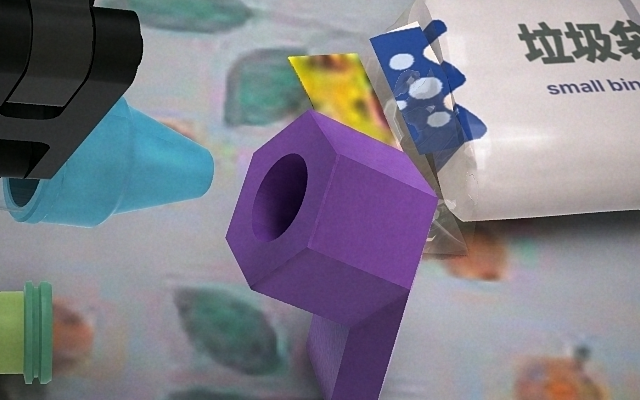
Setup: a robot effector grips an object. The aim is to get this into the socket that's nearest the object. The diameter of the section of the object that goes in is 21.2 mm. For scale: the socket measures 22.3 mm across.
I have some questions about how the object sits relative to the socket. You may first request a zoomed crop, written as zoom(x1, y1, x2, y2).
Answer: zoom(60, 30, 380, 350)
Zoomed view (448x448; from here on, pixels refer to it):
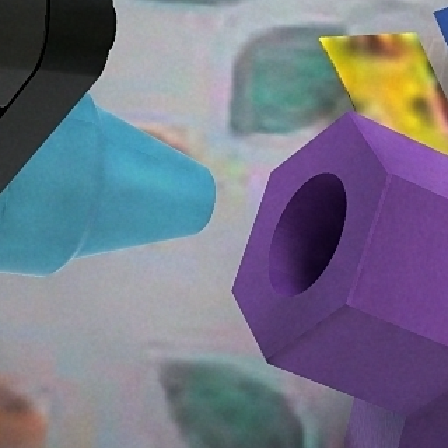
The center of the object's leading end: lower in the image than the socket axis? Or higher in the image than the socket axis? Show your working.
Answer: Leading end at (202,200), socket at (306,234)
Gap along the axis ≈ 21.5 mm
Pushed straight in, it lands at (309,245)
Its miss has a component of 9.4 px down in the image
Scale that way ≈ 5.95 px/mm
Offset = 9.4 / 5.95 = 1.6 mm
Final answer: lower
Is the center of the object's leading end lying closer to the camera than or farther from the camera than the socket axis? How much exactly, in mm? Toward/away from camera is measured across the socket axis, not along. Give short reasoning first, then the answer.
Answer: Leading end at (202,200), socket at (306,234)
Gap along the axis ≈ 21.5 mm
Pushed straight in, it lands at (309,245)
Its miss has a component of 6.8 px closer to the camera
Scale that way ≈ 2.89 px/mm
Offset = 6.8 / 2.89 = 2.4 mm
Final answer: closer, 2.4 mm
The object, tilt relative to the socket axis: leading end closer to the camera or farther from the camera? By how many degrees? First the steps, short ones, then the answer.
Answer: If it were straight, the object would be seen about 64° from end-on
It's seen about 66° from end-on
Its rear end leans 66 - 64 = 2° farther from the camera, so its leading end points closer to the camera
Final answer: closer, 2°
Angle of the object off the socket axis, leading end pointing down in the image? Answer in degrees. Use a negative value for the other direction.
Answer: -13
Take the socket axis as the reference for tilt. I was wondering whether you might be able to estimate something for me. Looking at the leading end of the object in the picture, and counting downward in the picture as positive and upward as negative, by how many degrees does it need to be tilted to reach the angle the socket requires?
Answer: +13°
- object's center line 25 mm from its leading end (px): (59,178)
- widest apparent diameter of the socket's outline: 132 px
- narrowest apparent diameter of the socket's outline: 64 px
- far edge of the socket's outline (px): (277,222)
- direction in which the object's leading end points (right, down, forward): [0.87, 0.13, 0.48]
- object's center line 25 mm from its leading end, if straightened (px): (70,145)
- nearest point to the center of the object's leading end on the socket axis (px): (200,189)
